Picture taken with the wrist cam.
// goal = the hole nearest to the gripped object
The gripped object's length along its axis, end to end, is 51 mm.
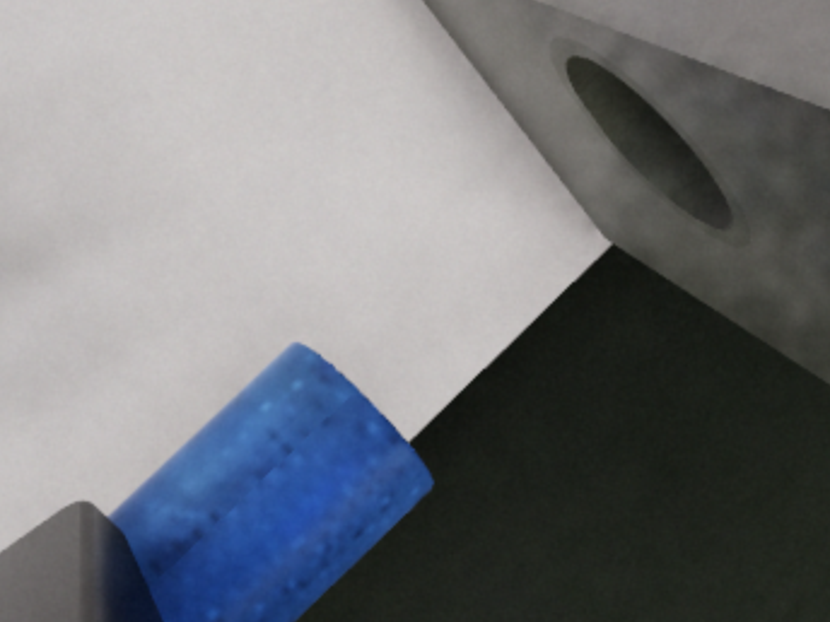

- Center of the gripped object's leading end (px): (369, 408)
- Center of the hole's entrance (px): (647, 145)
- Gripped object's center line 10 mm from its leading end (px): (269, 503)
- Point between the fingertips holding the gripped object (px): (104, 620)
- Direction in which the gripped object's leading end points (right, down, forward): [0.72, -0.69, 0.09]
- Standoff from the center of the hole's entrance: 27.1 mm
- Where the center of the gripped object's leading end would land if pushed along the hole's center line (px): (645, 142)
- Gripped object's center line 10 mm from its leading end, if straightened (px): (271, 502)

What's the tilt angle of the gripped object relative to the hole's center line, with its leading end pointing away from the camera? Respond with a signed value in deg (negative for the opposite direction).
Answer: 11

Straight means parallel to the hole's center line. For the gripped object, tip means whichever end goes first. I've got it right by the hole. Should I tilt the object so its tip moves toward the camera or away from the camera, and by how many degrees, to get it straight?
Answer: Tip toward the camera, 11°

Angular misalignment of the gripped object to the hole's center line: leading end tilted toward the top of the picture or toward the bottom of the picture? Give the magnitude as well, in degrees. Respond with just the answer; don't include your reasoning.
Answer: 0 degrees

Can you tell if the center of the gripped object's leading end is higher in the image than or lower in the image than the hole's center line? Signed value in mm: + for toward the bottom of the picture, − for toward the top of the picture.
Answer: -0.3
